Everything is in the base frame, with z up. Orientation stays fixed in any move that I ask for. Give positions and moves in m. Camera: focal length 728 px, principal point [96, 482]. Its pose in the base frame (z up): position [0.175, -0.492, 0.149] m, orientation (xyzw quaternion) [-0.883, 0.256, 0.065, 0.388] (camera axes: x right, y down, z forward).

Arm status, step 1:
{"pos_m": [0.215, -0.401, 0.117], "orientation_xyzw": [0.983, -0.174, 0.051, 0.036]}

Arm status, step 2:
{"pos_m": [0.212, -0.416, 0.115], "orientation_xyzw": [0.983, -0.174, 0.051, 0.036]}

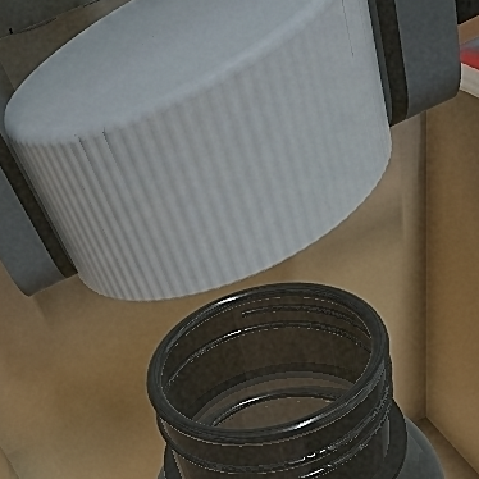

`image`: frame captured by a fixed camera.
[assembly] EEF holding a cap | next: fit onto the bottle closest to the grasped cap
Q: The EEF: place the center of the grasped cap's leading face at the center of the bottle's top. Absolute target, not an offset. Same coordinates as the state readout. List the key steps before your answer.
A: Now at [0.212, -0.416, 0.115]
Move by [0.001, 0.000, -0.023]
x: 0.212 + 0.001 = 0.213
y: -0.416 + 0.000 = -0.416
z: 0.115 - 0.023 = 0.092
Final answer: [0.213, -0.416, 0.092]
